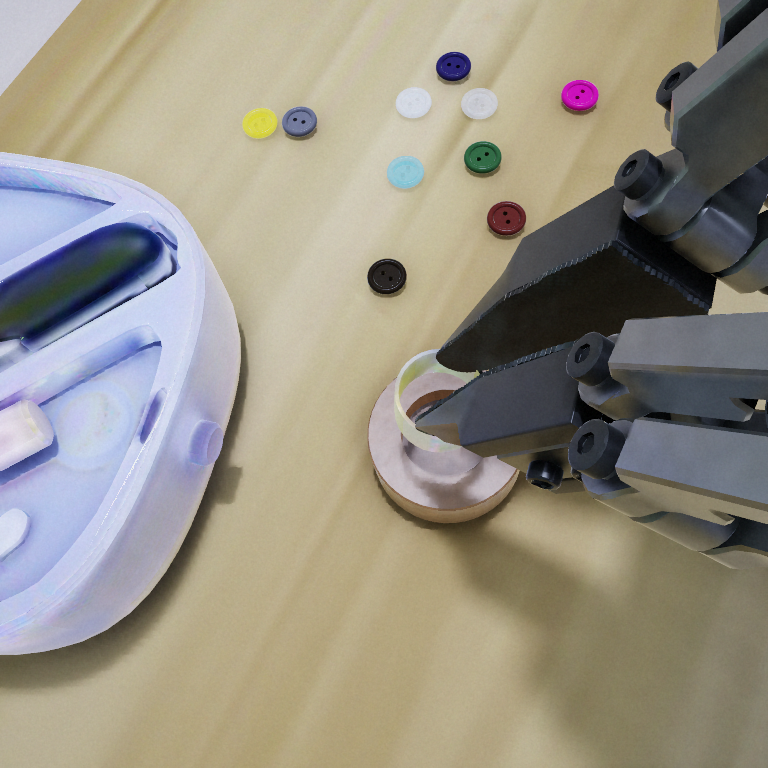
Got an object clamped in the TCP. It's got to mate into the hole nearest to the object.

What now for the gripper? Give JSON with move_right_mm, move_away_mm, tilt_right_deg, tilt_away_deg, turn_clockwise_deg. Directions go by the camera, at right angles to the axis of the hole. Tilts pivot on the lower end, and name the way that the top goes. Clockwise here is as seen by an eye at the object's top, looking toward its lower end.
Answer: {"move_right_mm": 1.3, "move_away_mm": 1.2, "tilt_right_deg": -5, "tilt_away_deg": 0, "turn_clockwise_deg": 0}
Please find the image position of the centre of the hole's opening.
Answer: [445, 431]
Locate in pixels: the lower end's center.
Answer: [438, 409]
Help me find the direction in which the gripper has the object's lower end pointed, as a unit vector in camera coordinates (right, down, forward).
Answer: [0.01, 0.38, 0.93]
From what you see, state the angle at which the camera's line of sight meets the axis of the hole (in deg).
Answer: 19
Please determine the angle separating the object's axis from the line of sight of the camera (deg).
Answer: 20
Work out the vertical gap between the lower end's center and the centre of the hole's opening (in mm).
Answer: 18.8
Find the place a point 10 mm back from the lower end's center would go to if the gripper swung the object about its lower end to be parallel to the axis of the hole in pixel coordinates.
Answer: [437, 393]
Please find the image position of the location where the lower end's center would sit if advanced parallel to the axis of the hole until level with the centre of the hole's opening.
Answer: [440, 436]
